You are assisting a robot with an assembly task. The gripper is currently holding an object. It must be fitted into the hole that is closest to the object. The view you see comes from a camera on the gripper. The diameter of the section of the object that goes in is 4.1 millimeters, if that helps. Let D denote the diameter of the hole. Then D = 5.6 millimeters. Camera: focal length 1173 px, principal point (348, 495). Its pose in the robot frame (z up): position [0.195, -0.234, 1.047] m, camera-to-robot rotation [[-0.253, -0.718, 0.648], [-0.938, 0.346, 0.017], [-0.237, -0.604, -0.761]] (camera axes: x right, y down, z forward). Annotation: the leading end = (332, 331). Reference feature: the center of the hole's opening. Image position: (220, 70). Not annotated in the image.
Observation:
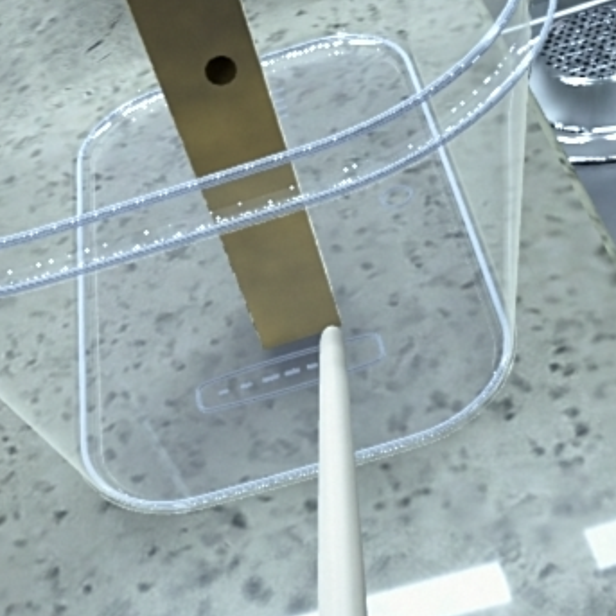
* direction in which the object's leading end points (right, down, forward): [-0.03, -0.65, 0.76]
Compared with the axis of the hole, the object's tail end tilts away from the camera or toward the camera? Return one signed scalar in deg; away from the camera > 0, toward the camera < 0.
-10
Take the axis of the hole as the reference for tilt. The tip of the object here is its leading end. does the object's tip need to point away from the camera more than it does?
no
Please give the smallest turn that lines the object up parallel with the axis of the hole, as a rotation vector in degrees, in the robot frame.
[-1, -10, 7]
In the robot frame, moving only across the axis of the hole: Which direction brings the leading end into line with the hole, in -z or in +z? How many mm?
+z, 11 mm
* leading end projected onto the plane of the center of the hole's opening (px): (269, 113)
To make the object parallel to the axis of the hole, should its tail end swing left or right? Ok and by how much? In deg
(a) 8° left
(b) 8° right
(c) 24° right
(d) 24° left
b
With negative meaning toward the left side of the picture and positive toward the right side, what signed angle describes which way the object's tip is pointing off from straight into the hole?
+8°
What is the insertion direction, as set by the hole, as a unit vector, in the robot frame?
[1.00, -0.06, 0.00]
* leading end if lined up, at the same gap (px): (275, 289)
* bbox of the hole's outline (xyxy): [204, 55, 236, 85]
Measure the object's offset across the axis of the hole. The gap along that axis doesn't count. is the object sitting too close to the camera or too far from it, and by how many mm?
too far from the camera, 11 mm
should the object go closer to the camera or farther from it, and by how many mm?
closer to the camera, 11 mm
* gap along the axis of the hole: 62 mm
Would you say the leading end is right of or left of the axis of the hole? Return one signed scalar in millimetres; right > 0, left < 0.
6
